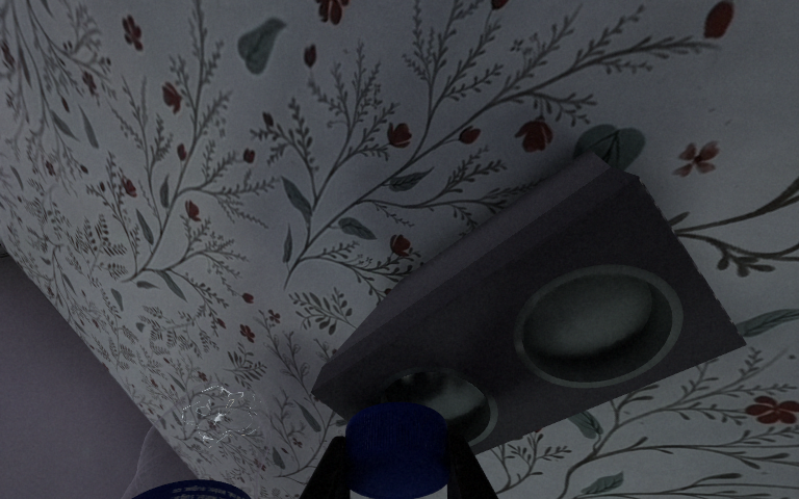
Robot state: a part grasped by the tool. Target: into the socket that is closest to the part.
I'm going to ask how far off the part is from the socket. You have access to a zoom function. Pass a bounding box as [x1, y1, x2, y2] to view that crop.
[260, 199, 560, 499]
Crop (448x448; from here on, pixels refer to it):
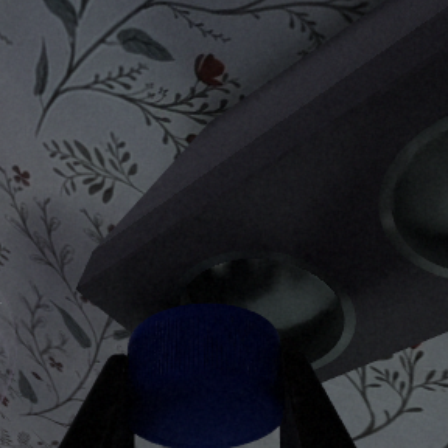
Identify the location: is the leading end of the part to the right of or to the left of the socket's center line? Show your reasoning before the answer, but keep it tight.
Leading end at (204, 346), socket at (260, 318)
Gap along the axis ≈ 7.1 mm
Pushed straight in, it lands at (208, 314)
Its miss has a component of 52.0 px left
Scale that way ≈ 4.74 px/mm
Offset = 52.0 / 4.74 = 11.0 mm
So: Left
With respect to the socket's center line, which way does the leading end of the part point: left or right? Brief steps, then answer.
Leading end at (204, 346)
10 mm back along its center line: (205, 404)
If it were straight, that would be at (197, 399)
The difference has a component of 8.0 px right
At about 5.56 px/mm, that's 8.0 / 5.56 = 1.4 mm
Its rear end leans asin(1.4 / 10) = 8° that way, so its leading end points left
So: Left
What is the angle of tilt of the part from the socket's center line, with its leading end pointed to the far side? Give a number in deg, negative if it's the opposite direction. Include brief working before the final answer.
Leading end at (204, 346)
10 mm back along its center line: (205, 404)
If it were straight, that would be at (197, 399)
The difference has a component of 4.0 px to the far side
At about 3.31 px/mm, that's 4.0 / 3.31 = 1.2 mm
Its rear end leans asin(1.2 / 10) = 7° that way, so its leading end points to the near side
So: -7
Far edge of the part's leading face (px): (202, 383)
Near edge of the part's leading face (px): (206, 302)
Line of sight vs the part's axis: 63 degrees
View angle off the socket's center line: 53 degrees
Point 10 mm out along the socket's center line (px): (259, 366)
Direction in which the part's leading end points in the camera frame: [-0.03, -0.53, 0.85]
